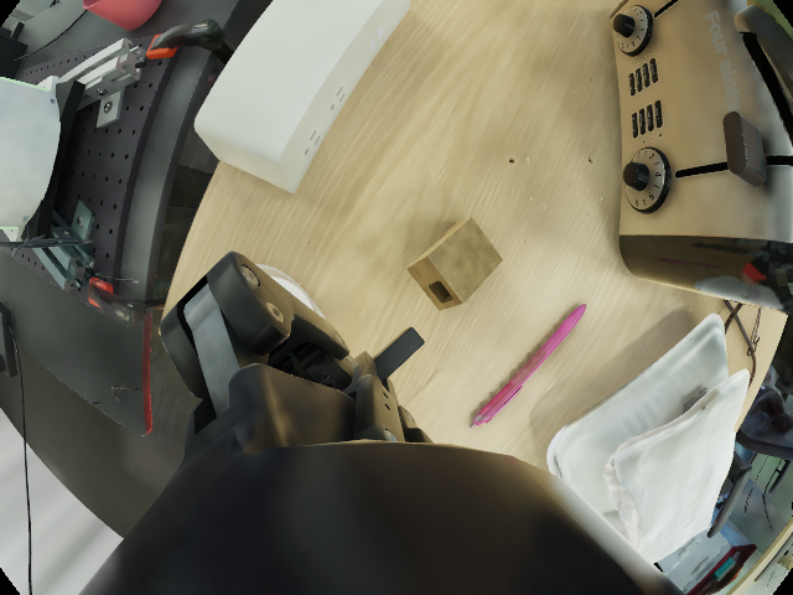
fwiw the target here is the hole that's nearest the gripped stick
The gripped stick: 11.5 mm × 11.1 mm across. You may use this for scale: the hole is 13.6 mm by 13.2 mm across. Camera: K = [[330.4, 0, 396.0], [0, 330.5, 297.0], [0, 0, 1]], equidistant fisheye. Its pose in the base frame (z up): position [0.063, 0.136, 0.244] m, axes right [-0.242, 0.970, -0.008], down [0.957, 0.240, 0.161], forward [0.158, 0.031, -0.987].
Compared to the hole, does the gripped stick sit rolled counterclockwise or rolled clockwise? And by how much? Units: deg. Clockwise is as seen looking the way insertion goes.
counterclockwise, 6 degrees

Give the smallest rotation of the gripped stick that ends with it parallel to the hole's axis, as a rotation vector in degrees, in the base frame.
[-4, -4, 1]

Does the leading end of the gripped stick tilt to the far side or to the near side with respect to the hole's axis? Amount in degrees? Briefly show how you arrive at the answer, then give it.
If it were straight, the gripped stick would be seen about 66° from end-on
It's seen about 71° from end-on
Its rear end leans 71 - 66 = 5° to the far side, so its leading end points to the near side
=> near side, 5 degrees

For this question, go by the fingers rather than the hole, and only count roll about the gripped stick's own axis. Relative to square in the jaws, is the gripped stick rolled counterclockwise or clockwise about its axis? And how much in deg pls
counterclockwise, 7 degrees

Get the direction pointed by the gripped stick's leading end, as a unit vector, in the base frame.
[-0.70, 0.56, -0.45]
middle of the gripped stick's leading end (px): (415, 335)
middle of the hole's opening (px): (440, 292)
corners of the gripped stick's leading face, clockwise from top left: (405, 328), (412, 325), (426, 342), (419, 344)
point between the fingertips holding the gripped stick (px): (364, 379)
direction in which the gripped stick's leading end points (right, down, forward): [0.71, -0.60, 0.35]
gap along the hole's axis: 29.6 mm
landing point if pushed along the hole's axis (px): (449, 300)
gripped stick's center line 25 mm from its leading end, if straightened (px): (383, 367)
